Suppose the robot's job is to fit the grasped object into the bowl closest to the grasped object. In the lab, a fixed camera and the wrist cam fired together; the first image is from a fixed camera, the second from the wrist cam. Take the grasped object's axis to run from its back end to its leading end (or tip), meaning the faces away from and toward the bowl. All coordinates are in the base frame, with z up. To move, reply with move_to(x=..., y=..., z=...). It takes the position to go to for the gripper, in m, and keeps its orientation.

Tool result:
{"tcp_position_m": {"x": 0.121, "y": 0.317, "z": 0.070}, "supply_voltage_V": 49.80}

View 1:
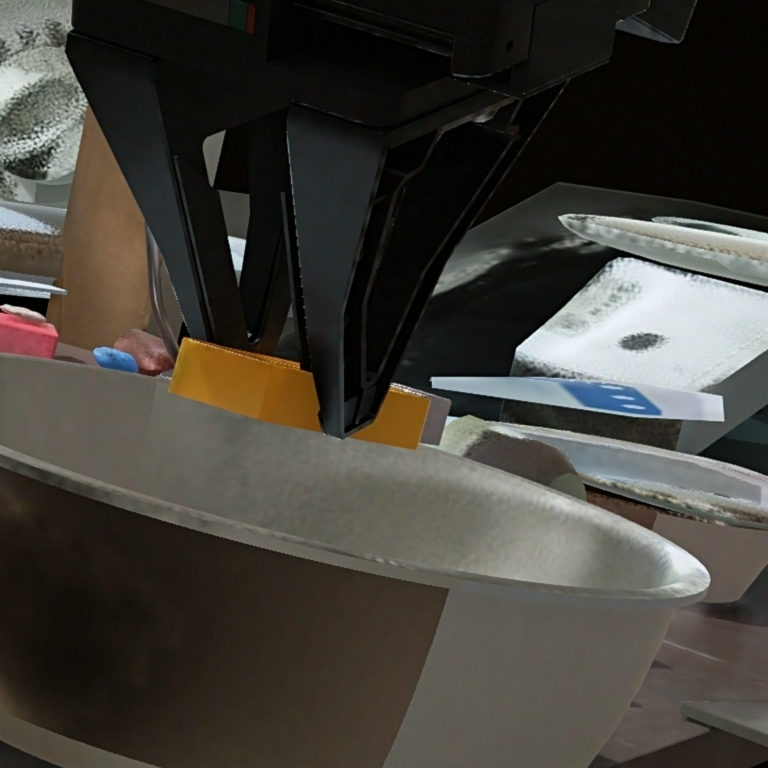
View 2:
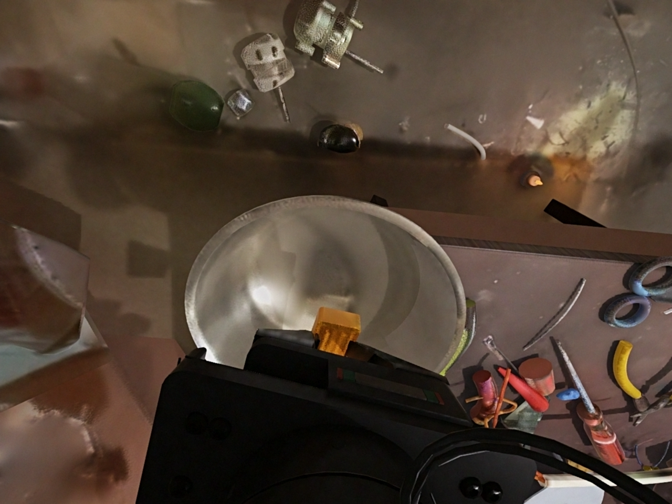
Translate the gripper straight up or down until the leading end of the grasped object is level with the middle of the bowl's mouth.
move_to(x=0.121, y=0.317, z=0.063)
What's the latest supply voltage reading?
49.80 V
